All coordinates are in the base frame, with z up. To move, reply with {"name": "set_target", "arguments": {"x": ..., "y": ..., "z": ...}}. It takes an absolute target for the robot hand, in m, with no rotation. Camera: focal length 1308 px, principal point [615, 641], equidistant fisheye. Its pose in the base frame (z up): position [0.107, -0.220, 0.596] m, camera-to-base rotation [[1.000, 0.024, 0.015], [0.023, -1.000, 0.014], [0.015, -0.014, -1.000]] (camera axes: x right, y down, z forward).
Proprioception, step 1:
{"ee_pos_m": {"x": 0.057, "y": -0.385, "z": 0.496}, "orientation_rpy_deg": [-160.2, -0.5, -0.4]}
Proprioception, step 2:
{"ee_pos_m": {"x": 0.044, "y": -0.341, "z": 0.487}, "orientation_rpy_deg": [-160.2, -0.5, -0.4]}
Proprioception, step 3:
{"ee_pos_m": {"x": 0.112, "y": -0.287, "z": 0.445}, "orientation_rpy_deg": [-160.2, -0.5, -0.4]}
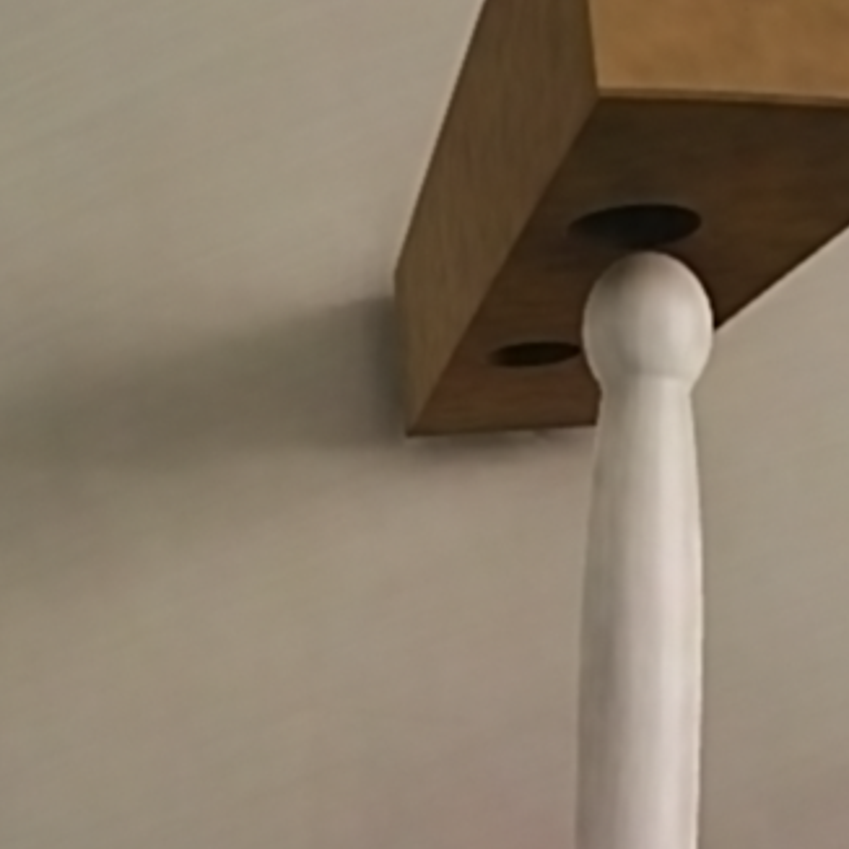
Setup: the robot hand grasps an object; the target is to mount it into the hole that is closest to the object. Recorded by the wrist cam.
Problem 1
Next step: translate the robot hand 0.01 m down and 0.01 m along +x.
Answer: {"name": "set_target", "arguments": {"x": 0.122, "y": -0.287, "z": 0.435}}

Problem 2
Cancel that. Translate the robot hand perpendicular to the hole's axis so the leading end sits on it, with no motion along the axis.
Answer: {"name": "set_target", "arguments": {"x": 0.110, "y": -0.287, "z": 0.450}}

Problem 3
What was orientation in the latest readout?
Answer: [-160.2, -0.5, -0.4]
